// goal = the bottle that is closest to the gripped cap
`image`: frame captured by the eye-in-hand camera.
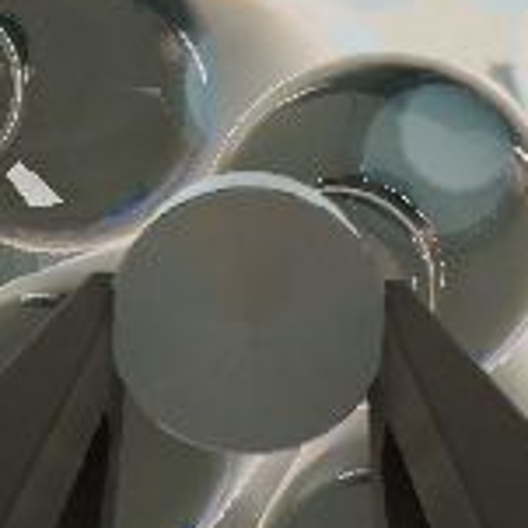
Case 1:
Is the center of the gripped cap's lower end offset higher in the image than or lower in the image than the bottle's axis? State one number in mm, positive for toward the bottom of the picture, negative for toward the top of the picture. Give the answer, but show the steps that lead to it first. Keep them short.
Leading end at x=248, y=292, bottle at x=321, y=300
Gap along the axis ≈ 6.3 mm
Pushed straight on, it lands at x=261, y=282
Its miss has a component of 16.0 px toward the top of the picture
Scale that way ≈ 8.14 px/mm
Offset = 16.0 / 8.14 = 2.0 mm
Answer: -2.0

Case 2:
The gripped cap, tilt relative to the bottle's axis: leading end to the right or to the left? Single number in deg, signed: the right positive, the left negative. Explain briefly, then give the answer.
Leading end at x=248, y=292
10 mm back along its center line: x=248, y=311
If it were straight, that would be at x=226, y=310
The difference has a component of 21.7 px to the right
At about 9.32 px/mm, that's 21.7 / 9.32 = 2.3 mm
Its tail end leans asin(2.3 / 10) = 13° that way, so its leading end points to the left
Answer: -13

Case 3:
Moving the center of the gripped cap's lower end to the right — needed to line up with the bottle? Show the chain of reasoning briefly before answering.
Leading end at x=248, y=292, bottle at x=321, y=300
Gap along the axis ≈ 6.3 mm
Pushed straight on, it lands at x=261, y=282
Its miss has a component of 60.6 px to the left
Scale that way ≈ 8.28 px/mm
Offset = 60.6 / 8.28 = 7.3 mm
Answer: Yes

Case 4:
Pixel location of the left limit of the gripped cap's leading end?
x=125, y=290

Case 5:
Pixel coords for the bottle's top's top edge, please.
x=322, y=198

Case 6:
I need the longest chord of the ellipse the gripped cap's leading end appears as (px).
245

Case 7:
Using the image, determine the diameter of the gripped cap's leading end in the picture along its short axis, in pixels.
234

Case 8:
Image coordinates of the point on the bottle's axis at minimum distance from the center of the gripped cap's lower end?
x=312, y=311
